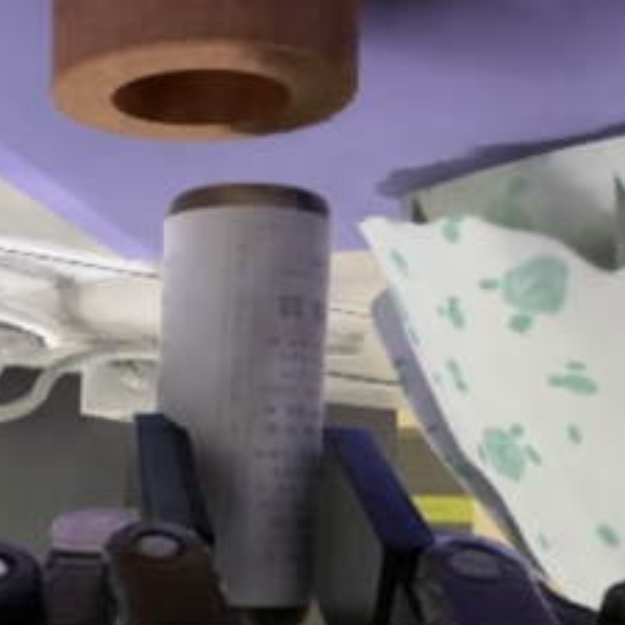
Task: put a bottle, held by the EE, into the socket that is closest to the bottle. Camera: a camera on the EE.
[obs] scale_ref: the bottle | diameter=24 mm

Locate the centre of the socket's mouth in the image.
(200, 99)
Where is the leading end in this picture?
(249, 199)
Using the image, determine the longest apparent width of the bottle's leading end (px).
163 px
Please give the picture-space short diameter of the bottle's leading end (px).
38 px
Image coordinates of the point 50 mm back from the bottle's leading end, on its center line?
(231, 542)
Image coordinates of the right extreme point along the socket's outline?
(292, 96)
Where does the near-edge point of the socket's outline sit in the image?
(199, 68)
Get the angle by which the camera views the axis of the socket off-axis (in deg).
72.4°
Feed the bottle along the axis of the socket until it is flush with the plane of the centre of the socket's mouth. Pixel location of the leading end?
(251, 111)
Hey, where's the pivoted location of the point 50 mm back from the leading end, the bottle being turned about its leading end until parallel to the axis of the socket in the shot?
(242, 542)
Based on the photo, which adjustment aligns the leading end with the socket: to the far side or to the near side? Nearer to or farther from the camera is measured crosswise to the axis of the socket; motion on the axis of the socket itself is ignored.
near side
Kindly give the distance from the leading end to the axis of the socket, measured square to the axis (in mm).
9.5 mm
